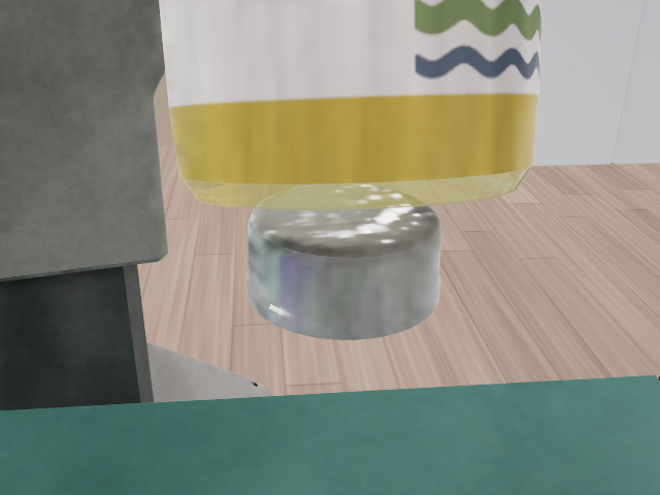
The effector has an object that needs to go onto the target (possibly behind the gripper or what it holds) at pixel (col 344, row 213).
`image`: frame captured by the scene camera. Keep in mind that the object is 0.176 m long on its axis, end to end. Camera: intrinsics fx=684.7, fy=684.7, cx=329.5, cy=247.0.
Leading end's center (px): [355, 189]
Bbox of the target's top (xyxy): [249, 181, 439, 254]
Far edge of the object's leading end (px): [356, 176]
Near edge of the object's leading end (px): [353, 210]
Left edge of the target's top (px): [249, 210]
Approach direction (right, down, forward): [-0.01, 0.90, 0.43]
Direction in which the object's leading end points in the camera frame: [0.03, 0.98, 0.18]
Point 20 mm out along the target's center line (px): [347, 116]
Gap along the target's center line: 9.0 mm
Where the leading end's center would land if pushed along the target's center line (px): [353, 233]

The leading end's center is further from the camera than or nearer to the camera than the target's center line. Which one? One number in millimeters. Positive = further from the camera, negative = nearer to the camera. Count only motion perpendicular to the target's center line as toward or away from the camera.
-10.0

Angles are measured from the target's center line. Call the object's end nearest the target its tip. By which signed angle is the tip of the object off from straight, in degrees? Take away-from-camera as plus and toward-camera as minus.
-15°

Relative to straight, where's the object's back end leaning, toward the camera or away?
It's leaning away from the camera.

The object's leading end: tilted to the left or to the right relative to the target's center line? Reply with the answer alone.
Right

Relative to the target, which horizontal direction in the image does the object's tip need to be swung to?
Left

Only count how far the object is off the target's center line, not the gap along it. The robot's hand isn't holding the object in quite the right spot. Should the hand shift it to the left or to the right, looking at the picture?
It should shift it to the left.
